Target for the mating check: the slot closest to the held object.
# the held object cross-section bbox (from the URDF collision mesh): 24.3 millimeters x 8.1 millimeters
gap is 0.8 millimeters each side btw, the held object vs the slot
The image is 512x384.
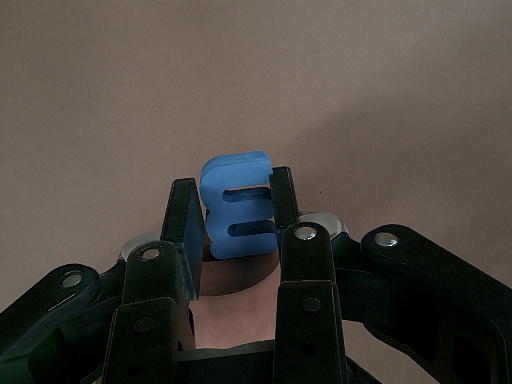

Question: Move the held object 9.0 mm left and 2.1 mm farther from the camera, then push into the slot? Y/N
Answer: Yes. It's already straight, so go ahead.

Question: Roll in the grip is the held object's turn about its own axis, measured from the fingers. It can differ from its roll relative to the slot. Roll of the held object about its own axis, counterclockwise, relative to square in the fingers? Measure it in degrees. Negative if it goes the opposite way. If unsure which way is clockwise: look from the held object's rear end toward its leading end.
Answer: +1
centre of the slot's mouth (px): (220, 251)
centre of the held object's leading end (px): (245, 250)
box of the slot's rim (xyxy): [183, 240, 256, 264]
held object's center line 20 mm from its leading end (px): (239, 202)
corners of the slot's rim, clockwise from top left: (185, 247), (255, 240), (256, 256), (183, 264)
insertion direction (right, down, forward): [0.09, 0.86, 0.51]
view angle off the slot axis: 53°
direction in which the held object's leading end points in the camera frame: [0.09, 0.86, 0.51]
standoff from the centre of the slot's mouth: 0.7 mm
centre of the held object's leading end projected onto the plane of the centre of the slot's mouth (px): (245, 251)
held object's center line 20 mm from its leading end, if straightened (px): (239, 202)
